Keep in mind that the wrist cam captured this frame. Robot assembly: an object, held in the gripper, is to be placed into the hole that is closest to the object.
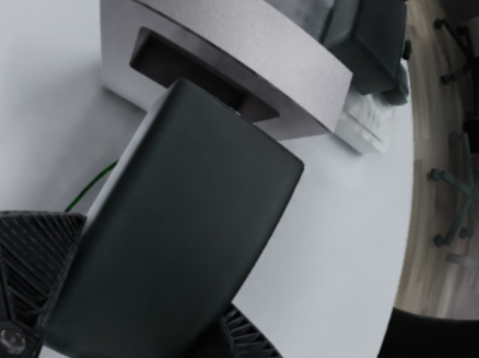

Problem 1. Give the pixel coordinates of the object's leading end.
(226, 124)
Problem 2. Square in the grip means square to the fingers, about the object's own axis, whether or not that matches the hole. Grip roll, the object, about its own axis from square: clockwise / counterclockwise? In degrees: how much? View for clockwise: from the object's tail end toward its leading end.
0.4° counterclockwise
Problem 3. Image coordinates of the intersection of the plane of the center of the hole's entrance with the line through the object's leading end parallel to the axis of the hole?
(239, 100)
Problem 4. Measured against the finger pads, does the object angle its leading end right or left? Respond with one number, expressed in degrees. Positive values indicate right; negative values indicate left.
+0.1
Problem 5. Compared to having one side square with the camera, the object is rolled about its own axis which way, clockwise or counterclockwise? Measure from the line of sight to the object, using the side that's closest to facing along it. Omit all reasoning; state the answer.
clockwise
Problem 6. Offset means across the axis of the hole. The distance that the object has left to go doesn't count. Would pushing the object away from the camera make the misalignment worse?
No
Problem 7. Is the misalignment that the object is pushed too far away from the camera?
No
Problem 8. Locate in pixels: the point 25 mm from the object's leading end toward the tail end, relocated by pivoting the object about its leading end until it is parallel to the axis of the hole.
(192, 189)
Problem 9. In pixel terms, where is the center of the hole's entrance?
(196, 85)
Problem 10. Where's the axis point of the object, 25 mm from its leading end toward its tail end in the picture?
(191, 188)
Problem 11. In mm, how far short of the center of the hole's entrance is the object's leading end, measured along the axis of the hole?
10.3 mm
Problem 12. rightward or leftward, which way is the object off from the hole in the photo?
rightward
